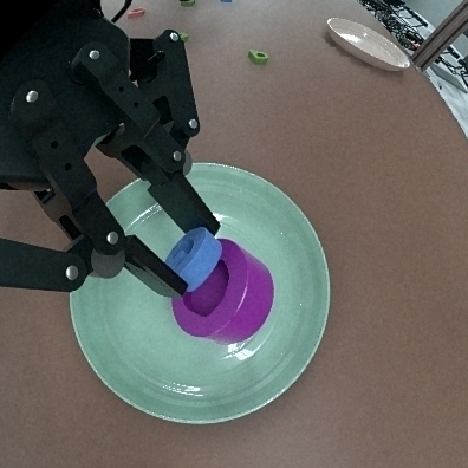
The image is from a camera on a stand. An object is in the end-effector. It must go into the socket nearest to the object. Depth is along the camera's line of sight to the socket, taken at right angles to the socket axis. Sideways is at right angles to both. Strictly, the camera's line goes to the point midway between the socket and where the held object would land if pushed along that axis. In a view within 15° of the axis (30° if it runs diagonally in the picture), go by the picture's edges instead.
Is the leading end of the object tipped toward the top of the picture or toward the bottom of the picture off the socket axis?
down

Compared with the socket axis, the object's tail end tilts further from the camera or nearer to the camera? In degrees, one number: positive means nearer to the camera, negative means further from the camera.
-14

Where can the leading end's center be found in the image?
(199, 265)

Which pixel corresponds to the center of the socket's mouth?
(205, 285)

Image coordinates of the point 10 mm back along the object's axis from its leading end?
(185, 253)

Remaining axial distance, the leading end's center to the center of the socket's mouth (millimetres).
7.6 mm

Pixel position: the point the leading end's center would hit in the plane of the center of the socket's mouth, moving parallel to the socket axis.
(209, 270)
